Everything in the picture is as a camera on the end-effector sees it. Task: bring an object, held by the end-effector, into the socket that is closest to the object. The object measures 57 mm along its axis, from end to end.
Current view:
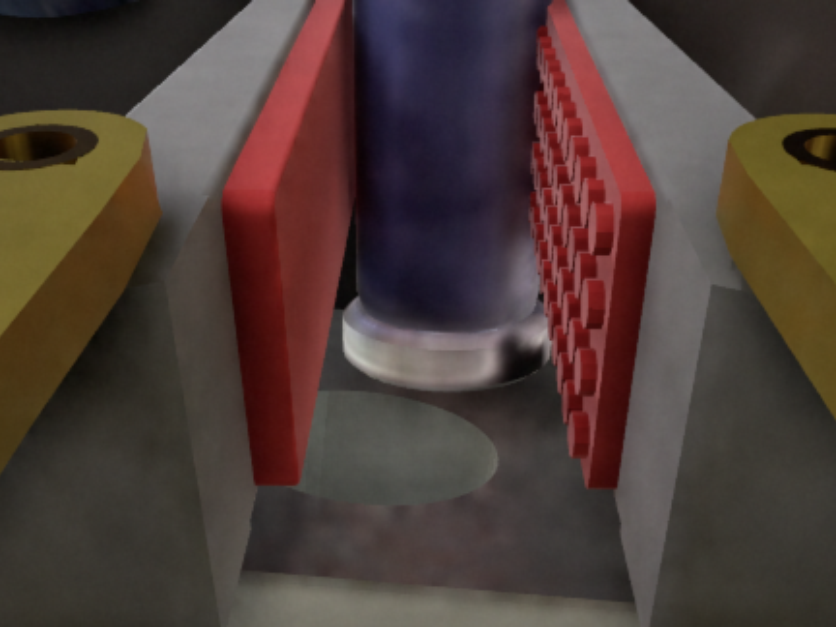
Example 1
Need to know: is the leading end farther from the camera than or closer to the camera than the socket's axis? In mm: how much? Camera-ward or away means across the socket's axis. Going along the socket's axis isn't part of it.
Farther, 12.6 mm
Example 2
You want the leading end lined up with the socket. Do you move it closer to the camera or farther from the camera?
Closer
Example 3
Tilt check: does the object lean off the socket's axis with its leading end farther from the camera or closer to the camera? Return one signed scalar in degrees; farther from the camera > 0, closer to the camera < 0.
3
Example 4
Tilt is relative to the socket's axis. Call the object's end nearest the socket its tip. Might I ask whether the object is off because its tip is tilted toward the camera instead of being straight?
No
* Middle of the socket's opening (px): (366, 441)
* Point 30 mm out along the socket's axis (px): (399, 149)
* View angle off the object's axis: 66°
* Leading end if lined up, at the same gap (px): (371, 390)
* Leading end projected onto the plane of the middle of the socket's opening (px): (439, 401)
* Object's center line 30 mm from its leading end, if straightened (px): (486, 80)
